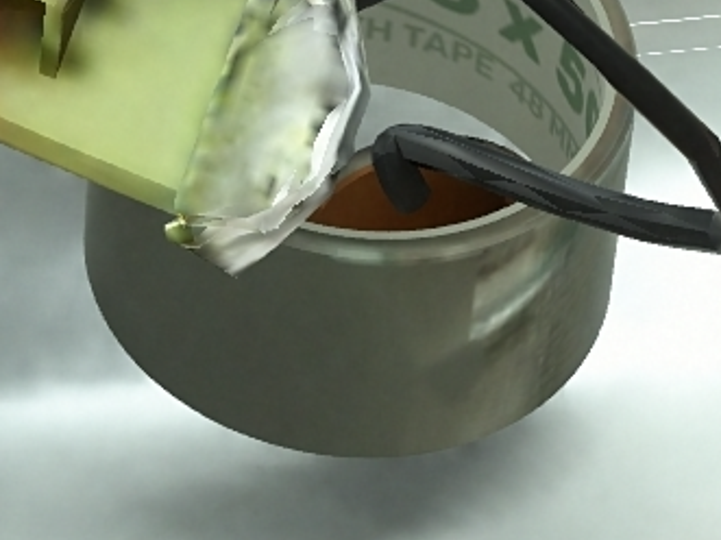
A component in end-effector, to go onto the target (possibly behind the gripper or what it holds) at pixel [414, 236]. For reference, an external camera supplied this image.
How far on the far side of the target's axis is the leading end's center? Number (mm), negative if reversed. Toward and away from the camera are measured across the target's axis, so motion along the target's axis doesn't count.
-12.1

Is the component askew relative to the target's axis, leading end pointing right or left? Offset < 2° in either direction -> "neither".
left

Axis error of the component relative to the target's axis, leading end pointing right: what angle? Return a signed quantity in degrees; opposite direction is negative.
-13

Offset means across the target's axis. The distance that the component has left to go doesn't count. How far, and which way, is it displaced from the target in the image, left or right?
11.2 mm left

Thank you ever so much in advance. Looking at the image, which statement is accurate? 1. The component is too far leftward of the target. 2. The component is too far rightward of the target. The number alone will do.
1
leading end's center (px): (348, 254)
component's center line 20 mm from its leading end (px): (355, 169)
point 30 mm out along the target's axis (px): (385, 112)
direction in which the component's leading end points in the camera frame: [-0.09, 0.70, 0.71]
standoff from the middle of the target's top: 12.6 mm
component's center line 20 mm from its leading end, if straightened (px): (327, 171)
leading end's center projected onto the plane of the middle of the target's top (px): (360, 305)
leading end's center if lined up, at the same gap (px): (402, 185)
